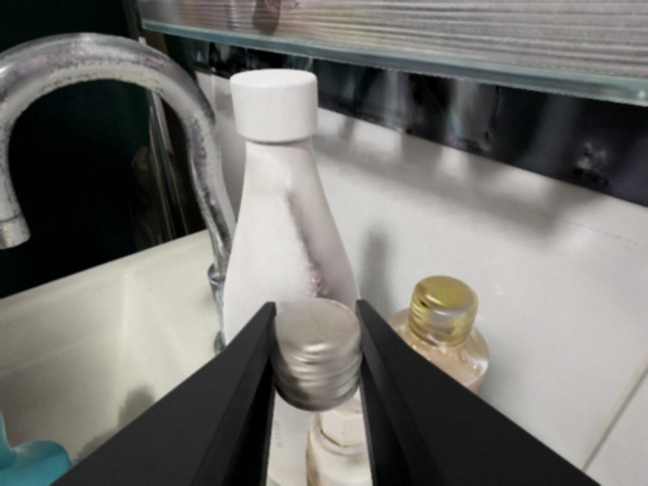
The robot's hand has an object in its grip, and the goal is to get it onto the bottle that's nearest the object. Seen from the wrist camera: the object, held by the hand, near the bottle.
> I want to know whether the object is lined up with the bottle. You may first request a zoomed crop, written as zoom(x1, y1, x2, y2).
zoom(210, 266, 430, 486)
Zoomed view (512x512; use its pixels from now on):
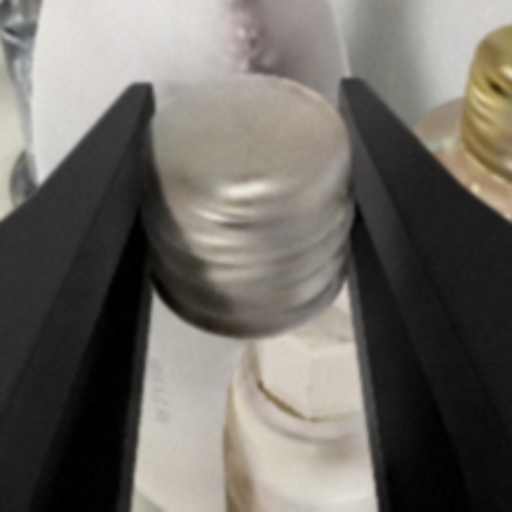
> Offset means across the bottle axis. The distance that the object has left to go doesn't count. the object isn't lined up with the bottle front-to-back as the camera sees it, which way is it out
forward, toward the camera
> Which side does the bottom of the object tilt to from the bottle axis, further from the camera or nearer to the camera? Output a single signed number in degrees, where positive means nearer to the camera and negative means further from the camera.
1
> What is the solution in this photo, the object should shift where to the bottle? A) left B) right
B
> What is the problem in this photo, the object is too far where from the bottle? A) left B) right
A
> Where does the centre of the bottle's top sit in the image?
(322, 292)
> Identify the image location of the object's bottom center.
(247, 247)
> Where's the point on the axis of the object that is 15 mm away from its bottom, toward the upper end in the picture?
(248, 164)
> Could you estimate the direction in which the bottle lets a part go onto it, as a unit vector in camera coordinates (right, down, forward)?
[0.00, 0.84, 0.55]
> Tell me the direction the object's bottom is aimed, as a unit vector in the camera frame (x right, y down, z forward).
[-0.02, 0.85, 0.53]
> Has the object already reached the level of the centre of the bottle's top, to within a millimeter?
No
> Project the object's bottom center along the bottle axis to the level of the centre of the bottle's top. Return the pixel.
(249, 334)
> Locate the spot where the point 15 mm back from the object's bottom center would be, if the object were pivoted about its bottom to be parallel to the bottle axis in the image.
(245, 165)
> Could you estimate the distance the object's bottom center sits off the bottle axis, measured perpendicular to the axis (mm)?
12 mm
